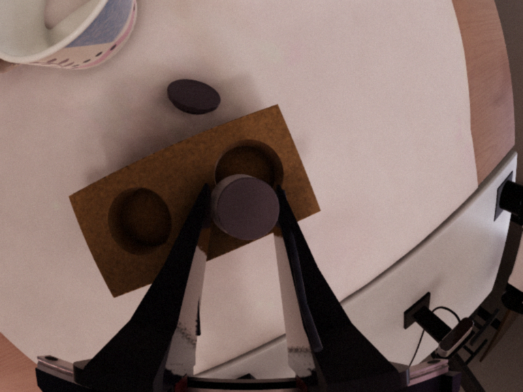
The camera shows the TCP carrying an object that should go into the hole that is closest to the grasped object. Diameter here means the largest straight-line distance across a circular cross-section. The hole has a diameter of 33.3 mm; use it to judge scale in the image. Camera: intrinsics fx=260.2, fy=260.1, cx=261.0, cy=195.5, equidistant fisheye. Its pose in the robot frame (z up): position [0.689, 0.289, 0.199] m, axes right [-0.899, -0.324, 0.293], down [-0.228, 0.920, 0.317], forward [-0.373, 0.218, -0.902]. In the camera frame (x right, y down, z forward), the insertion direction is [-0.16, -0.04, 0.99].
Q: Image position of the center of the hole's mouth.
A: (249, 174)
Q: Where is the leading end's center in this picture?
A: (240, 205)
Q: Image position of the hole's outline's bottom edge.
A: (249, 209)
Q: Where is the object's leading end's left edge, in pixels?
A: (209, 205)
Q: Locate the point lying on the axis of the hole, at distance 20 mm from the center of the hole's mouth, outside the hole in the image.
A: (254, 171)
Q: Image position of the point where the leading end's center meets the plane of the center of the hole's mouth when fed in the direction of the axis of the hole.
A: (240, 205)
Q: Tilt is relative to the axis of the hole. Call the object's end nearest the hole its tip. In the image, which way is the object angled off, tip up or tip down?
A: Tip down
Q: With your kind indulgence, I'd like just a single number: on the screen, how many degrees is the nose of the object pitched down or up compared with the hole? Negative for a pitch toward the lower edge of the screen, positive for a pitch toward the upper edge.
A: -2°
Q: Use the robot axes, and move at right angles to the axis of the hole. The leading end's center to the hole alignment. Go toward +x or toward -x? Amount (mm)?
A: -x, 1 mm
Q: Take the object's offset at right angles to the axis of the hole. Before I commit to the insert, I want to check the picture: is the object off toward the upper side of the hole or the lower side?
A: It's off toward the lower side in the picture.
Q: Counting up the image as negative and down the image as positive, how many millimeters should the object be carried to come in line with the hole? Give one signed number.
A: -15 mm
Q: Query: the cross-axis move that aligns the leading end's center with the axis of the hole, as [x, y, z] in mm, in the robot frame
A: [-0.6, -15.0, -3.6]
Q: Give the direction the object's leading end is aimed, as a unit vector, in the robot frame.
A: [-0.22, 0.27, -0.94]
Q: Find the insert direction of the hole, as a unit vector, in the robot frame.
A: [-0.22, 0.23, -0.95]
